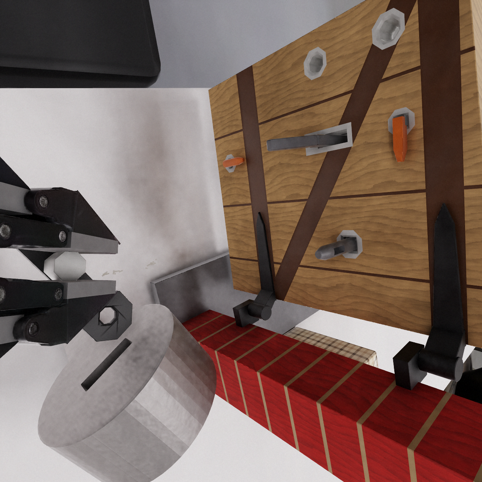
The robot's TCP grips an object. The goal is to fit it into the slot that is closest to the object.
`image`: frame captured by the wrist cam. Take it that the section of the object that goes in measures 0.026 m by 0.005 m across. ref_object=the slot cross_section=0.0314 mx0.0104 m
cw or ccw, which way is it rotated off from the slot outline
ccw

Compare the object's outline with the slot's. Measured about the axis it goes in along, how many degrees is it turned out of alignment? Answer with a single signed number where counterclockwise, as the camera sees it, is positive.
+4.5 degrees

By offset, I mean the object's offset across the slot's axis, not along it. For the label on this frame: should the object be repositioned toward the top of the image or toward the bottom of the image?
Bottom

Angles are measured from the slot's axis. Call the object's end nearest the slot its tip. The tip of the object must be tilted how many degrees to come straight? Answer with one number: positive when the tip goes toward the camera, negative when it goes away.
-3.4°

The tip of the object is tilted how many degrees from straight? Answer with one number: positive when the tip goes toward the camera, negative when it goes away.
+3.4°
